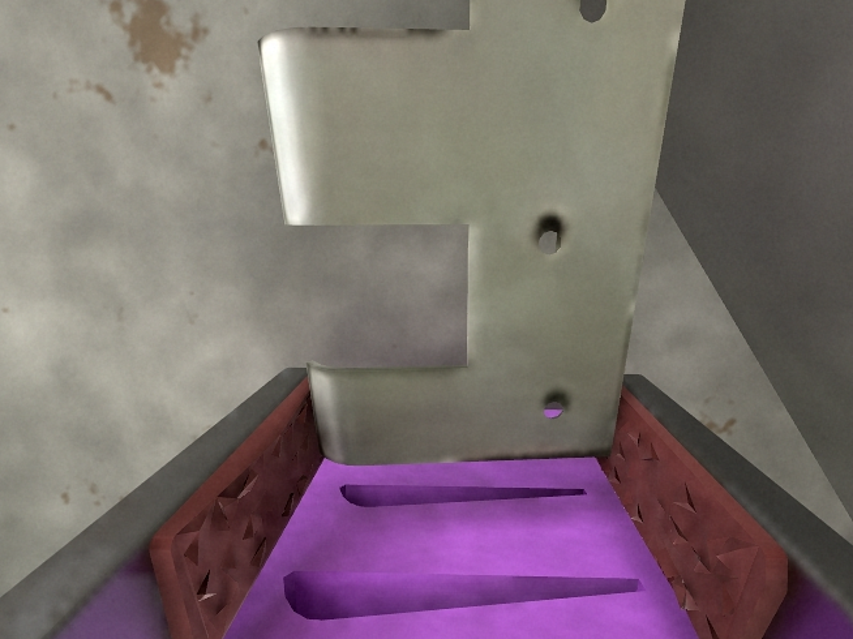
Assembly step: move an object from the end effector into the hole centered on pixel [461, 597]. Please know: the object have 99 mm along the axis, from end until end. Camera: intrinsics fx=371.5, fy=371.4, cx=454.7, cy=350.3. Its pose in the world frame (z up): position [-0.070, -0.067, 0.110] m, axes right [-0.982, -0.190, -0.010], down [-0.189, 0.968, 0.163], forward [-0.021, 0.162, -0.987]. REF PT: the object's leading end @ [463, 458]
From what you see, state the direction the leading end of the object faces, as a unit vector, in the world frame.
[-0.19, 0.96, -0.18]
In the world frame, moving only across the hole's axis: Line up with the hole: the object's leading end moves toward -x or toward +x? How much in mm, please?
0.2 mm +x
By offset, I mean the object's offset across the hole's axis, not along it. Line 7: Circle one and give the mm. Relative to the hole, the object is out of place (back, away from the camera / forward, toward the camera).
Back, away from the camera, 12.6 mm
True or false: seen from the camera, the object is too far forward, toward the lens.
False
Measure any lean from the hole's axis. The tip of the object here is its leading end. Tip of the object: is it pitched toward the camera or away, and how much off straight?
Away, 11°
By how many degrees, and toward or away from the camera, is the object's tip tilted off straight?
11 degrees, away from the camera.
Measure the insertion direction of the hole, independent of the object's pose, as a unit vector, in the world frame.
[-0.18, 0.98, 0.00]
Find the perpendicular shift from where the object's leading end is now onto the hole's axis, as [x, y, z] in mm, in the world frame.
[0.2, 0.0, 12.5]
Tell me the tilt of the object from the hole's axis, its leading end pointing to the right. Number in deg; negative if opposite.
0
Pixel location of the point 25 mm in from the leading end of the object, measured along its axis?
[463, 320]
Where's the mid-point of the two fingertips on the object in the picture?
[462, 413]
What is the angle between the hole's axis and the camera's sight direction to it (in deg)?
47
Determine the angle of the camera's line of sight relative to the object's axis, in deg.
54
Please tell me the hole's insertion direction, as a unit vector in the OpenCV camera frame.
[-0.01, 0.99, 0.16]
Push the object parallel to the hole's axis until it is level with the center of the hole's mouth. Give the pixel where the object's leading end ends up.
[462, 540]
